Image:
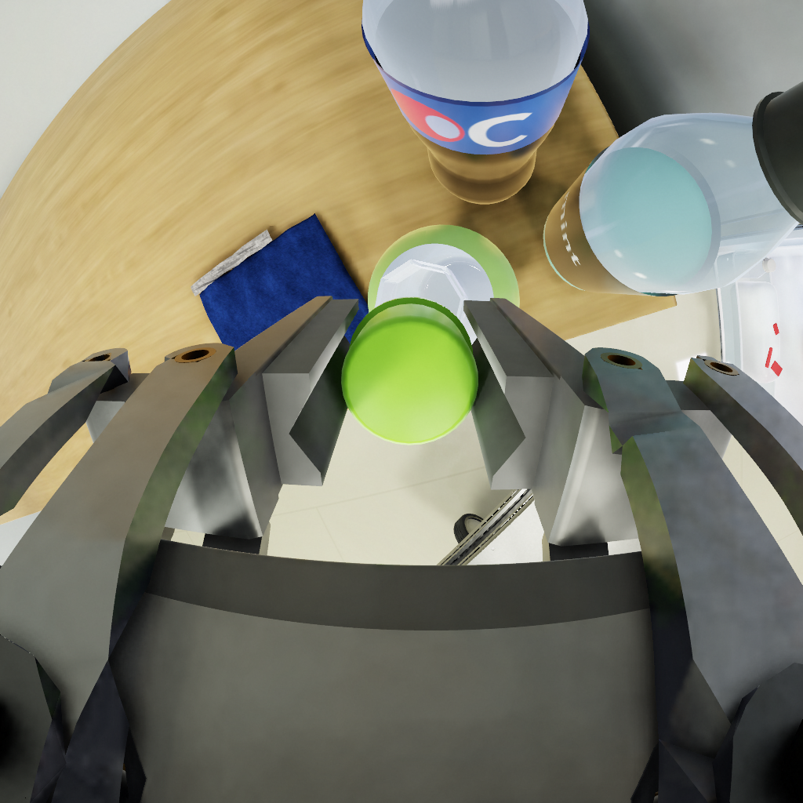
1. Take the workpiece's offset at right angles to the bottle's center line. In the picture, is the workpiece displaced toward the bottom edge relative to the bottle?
Yes

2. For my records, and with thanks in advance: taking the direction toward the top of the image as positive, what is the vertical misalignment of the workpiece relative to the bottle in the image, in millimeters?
-13.7 mm

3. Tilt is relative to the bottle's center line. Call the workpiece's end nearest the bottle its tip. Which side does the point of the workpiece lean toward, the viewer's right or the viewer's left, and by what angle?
The viewer's left, 9.5°

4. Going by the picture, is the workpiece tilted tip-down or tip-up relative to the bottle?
tip-up
